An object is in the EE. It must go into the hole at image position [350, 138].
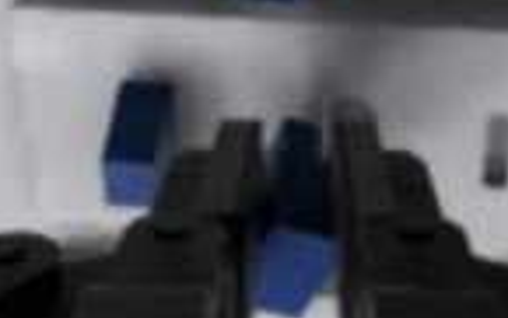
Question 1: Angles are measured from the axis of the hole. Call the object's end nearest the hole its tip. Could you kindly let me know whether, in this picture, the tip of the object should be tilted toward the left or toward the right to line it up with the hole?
The tip should be tilted toward the right.
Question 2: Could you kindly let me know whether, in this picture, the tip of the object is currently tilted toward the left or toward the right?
The tip is tilted toward the left.
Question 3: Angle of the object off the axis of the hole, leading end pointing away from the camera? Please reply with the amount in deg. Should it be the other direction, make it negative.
-8
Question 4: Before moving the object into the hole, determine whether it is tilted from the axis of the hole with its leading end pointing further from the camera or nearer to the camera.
nearer
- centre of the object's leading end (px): [289, 152]
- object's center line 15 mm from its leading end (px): [288, 219]
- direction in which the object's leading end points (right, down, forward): [0.01, -0.58, 0.81]
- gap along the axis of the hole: 6.4 mm
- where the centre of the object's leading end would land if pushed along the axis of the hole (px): [293, 131]
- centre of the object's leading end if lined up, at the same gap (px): [348, 160]
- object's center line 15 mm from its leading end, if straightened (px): [279, 209]
